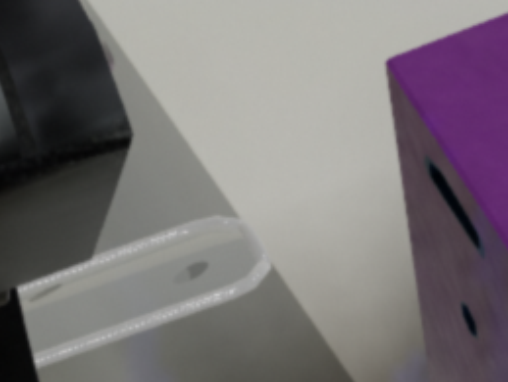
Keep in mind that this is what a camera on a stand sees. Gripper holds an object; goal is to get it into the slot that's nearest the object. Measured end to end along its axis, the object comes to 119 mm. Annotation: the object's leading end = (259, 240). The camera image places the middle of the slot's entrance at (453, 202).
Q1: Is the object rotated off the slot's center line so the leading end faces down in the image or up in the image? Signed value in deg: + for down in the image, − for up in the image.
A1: 1.1
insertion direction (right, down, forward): [0.91, -0.35, 0.24]
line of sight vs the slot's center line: 76.9°
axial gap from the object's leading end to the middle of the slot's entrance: 19.6 mm
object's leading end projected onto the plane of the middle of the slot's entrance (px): (439, 170)
